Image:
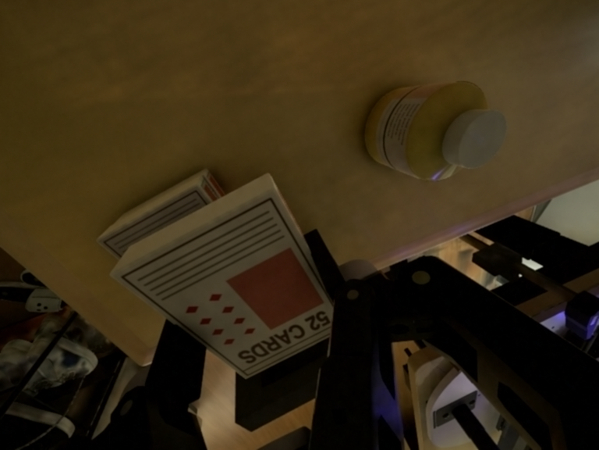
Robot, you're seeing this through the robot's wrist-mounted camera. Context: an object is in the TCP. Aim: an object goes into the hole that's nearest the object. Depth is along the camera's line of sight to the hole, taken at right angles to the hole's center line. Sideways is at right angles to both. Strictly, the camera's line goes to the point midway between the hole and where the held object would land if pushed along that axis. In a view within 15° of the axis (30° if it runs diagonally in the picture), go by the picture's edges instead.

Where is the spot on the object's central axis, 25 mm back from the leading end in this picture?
(274, 314)

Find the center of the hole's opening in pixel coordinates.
(305, 349)

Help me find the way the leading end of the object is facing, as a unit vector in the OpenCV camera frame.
[0.41, 0.75, 0.52]

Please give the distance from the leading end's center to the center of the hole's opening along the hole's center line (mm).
21.1

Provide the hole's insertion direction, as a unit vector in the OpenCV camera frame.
[0.42, 0.75, 0.51]

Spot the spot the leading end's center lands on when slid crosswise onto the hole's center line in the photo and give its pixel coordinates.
(290, 331)

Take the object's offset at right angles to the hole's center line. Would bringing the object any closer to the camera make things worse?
Yes

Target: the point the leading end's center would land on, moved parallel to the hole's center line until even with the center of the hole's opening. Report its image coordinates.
(309, 355)
